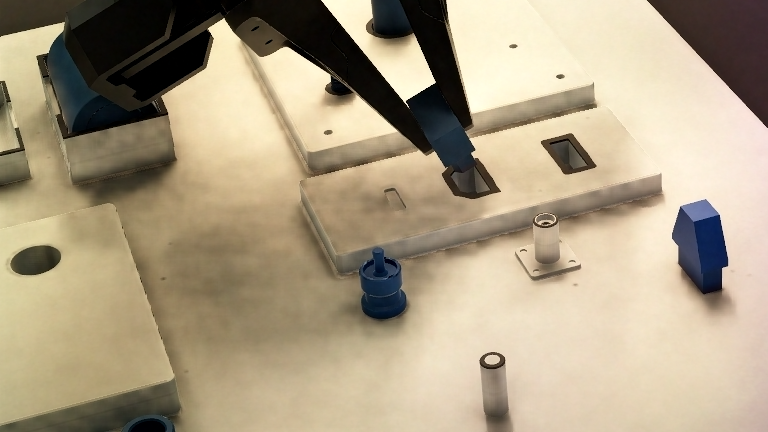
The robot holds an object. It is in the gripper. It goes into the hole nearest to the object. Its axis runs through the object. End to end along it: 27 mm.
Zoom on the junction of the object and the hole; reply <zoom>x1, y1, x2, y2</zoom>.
<zoom>400, 90, 560, 250</zoom>
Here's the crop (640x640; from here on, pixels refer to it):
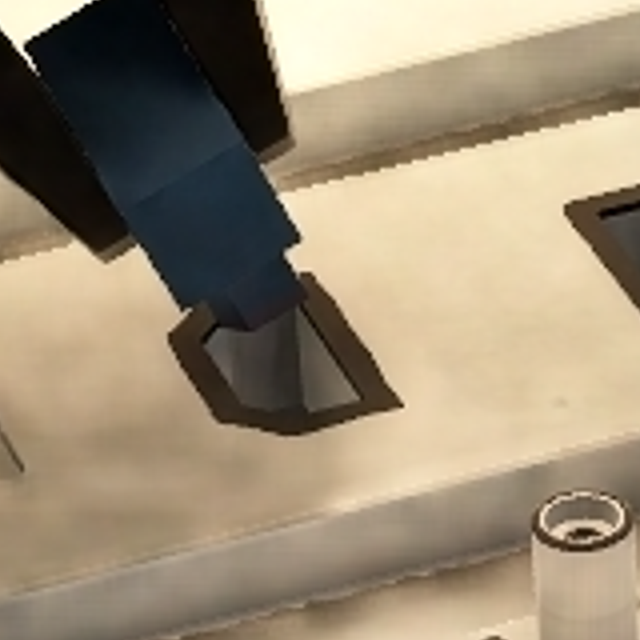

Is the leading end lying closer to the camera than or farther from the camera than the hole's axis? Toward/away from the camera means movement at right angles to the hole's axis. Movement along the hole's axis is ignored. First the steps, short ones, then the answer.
Leading end at (231, 254), hole at (275, 358)
Gap along the axis ≈ 9.6 mm
Pushed straight in, it lands at (239, 347)
Its miss has a component of 13.9 px farther from the camera
Scale that way ≈ 6.34 px/mm
Offset = 13.9 / 6.34 = 2.2 mm
Answer: Farther

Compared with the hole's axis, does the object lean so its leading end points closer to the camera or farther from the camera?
Farther

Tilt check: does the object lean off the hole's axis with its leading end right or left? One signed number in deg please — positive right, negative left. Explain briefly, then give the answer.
Leading end at (231, 254)
20 mm back along its center line: (157, 133)
If it were straight, that would be at (215, 56)
The difference has a component of 63.5 px left
At about 11.88 px/mm, that's 63.5 / 11.88 = 5.3 mm
Its top leans asin(5.3 / 20) = 15° that way, so its leading end points right
Answer: 15

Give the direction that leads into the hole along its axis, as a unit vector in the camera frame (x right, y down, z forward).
[0.09, 0.82, 0.56]

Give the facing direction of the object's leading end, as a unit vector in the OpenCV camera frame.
[0.34, 0.48, 0.81]

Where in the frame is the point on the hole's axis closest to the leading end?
(268, 265)
